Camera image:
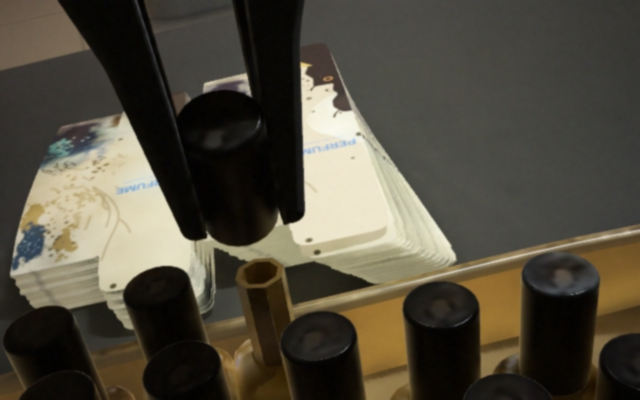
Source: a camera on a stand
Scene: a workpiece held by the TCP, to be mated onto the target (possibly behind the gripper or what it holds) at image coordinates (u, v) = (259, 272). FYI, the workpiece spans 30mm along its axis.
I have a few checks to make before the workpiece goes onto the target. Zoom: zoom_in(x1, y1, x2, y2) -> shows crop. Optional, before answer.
zoom_in(20, 10, 410, 400)
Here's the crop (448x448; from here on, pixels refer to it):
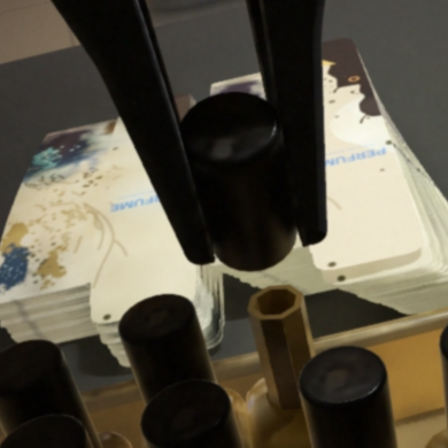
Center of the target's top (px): (275, 301)
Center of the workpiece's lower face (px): (254, 237)
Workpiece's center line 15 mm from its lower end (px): (242, 185)
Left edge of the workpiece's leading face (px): (211, 247)
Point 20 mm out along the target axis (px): (256, 220)
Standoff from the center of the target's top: 22.6 mm
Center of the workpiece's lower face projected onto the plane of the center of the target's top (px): (276, 332)
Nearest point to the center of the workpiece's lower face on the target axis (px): (253, 208)
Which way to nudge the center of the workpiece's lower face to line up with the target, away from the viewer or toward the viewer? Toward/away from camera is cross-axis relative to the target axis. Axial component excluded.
Away
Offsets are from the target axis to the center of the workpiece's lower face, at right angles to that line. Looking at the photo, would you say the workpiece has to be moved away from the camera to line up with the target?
Yes
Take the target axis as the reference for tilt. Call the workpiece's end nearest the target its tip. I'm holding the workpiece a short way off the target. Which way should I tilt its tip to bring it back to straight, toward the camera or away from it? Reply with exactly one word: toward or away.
toward
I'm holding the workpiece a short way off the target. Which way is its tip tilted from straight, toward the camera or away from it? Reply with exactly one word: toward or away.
away
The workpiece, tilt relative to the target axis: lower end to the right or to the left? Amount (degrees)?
0 degrees
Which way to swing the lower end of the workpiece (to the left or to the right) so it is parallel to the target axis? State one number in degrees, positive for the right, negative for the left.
0
